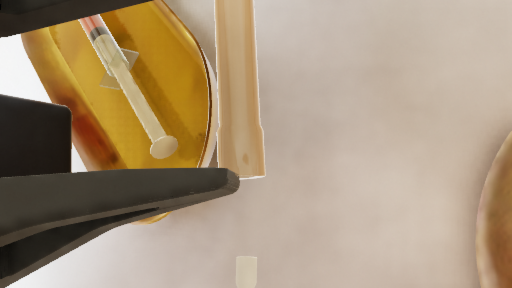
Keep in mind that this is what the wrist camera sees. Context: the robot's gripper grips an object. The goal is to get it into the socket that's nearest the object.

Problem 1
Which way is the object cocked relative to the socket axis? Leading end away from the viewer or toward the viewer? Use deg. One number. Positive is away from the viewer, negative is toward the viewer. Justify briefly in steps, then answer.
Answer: If it were straight, the object would be seen about 94° from end-on
It's seen about 96° from end-on
Its back end leans 96 - 94 = 2° away from the viewer, so its leading end points toward the viewer
Answer: -2

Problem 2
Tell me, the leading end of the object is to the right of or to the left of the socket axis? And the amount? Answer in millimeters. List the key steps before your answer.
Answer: Leading end at (246, 256), socket at (241, 176)
Gap along the axis ≈ 15.4 mm
Pushed straight in, it lands at (239, 177)
Its miss has a component of 2.2 px to the left
Scale that way ≈ 5.12 px/mm
Offset = 2.2 / 5.12 = 0.4 mm
Answer: left, 0.4 mm

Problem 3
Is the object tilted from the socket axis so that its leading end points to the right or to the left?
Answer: right
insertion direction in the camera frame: [-0.09, -0.99, 0.13]
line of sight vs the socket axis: 86 degrees
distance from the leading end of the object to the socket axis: 2.2 mm
